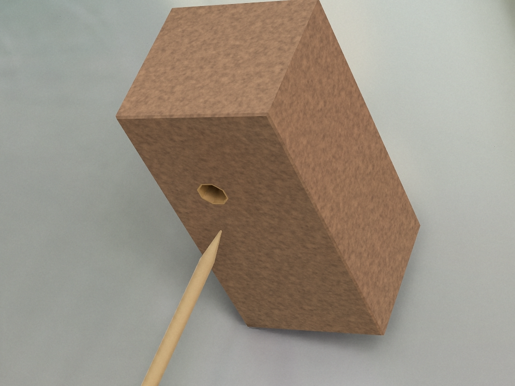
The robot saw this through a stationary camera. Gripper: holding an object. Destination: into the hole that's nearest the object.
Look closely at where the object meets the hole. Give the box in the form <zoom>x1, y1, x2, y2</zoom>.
<zoom>180, 160, 340, 320</zoom>
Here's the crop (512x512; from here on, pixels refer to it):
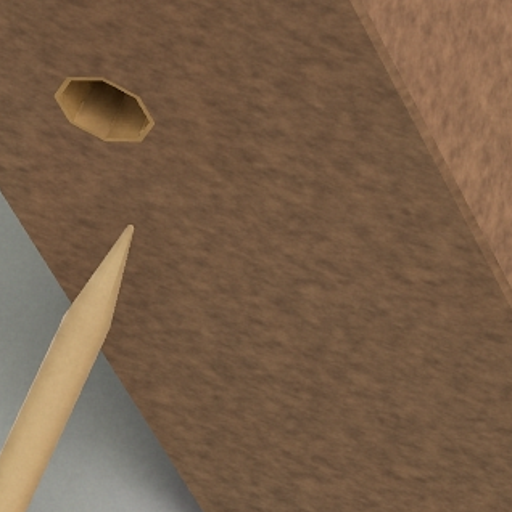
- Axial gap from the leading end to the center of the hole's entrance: 5.7 mm

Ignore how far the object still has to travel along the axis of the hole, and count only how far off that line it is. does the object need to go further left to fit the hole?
yes

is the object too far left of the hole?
no
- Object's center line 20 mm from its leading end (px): (56, 386)
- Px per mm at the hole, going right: 10.9

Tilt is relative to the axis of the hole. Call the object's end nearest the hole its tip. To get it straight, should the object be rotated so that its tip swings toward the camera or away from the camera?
Toward the camera
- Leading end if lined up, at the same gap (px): (82, 157)
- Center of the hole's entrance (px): (104, 109)

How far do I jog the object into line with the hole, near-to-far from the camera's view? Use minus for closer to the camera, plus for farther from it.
-7.6 mm

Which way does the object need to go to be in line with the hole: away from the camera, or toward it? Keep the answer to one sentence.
It needs to go toward the camera.
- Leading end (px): (130, 226)
